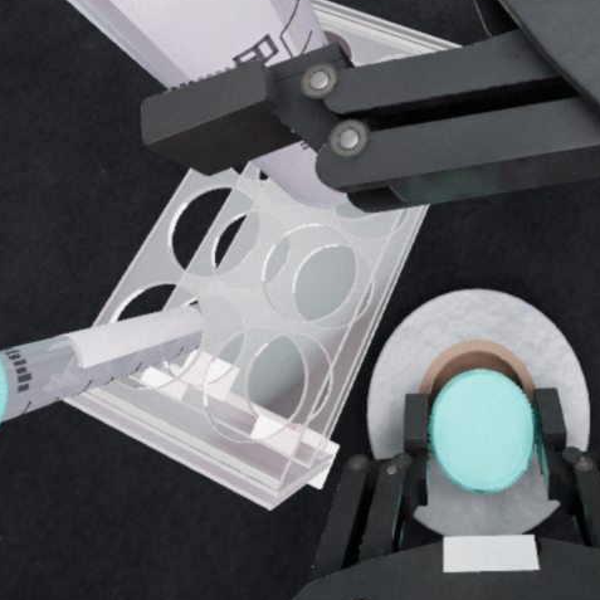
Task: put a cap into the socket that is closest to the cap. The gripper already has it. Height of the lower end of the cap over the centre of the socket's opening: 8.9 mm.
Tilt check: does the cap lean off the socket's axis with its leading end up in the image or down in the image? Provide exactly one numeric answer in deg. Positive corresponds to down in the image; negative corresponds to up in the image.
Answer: 1
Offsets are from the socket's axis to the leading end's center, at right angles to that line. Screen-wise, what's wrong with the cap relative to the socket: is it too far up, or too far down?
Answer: It's too far down on the screen.
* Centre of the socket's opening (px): (477, 405)
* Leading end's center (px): (481, 426)
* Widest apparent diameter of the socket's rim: 114 px
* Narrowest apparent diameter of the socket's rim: 100 px
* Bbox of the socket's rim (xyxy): [428, 350, 528, 463]
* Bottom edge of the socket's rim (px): (479, 464)
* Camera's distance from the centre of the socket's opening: 22.3 cm
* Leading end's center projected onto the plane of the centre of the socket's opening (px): (481, 424)
